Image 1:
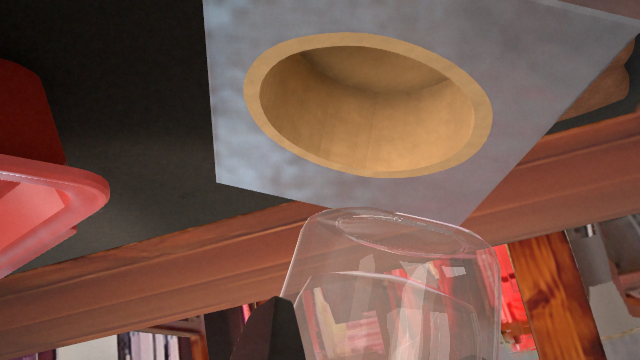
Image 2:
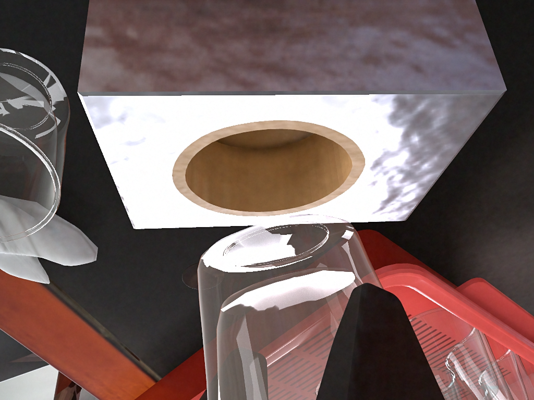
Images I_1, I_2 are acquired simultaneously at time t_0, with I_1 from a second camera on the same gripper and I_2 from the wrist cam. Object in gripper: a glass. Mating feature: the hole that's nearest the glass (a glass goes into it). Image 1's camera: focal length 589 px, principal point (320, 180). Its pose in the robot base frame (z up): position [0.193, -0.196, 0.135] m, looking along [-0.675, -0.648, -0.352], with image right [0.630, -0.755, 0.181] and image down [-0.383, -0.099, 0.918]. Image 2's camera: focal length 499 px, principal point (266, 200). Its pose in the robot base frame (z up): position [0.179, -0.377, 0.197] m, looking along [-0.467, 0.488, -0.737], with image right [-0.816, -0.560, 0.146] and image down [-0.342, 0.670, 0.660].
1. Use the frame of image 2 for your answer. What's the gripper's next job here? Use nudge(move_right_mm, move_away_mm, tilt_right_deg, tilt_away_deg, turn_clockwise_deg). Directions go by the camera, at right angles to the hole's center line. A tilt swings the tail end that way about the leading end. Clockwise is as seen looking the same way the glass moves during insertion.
nudge(-1.3, 13.5, -8, -2, 0)
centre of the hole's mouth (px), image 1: (363, 117)
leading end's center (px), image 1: (401, 233)
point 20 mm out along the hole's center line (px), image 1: (351, 186)
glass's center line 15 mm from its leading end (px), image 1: (390, 296)
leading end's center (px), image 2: (278, 243)
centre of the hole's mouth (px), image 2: (268, 176)
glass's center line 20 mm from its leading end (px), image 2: (294, 312)
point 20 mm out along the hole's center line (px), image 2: (272, 231)
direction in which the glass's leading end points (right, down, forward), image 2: [-0.20, -0.89, 0.42]
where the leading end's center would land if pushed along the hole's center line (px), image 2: (271, 154)
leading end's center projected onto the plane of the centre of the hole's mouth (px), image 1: (415, 129)
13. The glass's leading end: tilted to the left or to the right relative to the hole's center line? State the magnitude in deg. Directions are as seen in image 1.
2 deg right
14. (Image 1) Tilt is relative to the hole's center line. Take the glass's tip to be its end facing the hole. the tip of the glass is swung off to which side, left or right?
right
